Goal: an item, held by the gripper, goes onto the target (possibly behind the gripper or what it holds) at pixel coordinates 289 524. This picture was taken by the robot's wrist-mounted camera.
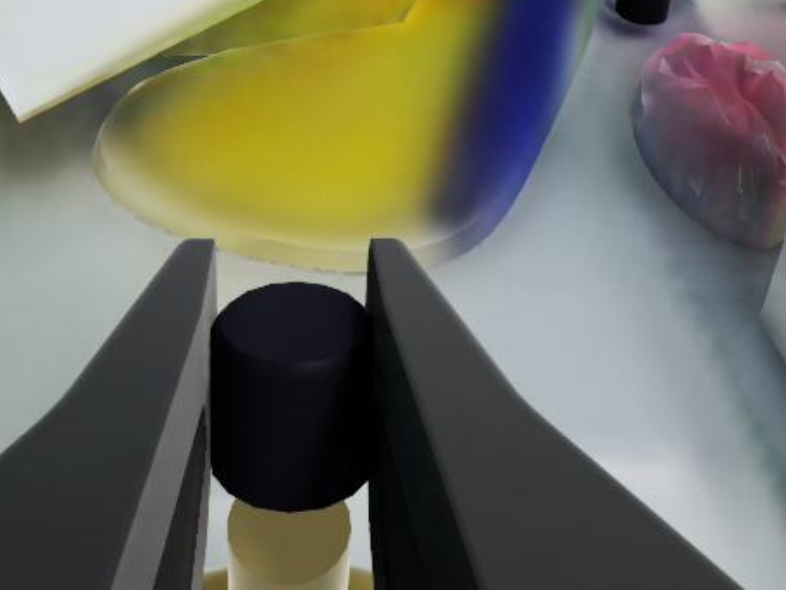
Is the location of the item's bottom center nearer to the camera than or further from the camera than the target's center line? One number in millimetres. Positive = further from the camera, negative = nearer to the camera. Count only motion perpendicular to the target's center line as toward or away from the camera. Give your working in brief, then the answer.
Bottom at [292, 458], target at [289, 524]
Gap along the axis ≈ 7.0 mm
Pushed straight on, it lands at [291, 507]
Its miss has a component of 16.6 px further from the camera
Scale that way ≈ 9.92 px/mm
Offset = 16.6 / 9.92 = 1.7 mm
Final answer: 1.7

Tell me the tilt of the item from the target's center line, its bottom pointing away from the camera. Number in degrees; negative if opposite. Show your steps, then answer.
If it were straight, the item would be seen about 37° from end-on
It's seen about 53° from end-on
Its tail end leans 53 - 37 = 16° further from the camera, so its bottom points nearer to the camera
Final answer: -16

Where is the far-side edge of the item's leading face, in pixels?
[294, 407]

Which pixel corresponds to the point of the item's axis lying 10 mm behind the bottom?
[294, 360]

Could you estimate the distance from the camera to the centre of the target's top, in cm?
12.3 cm
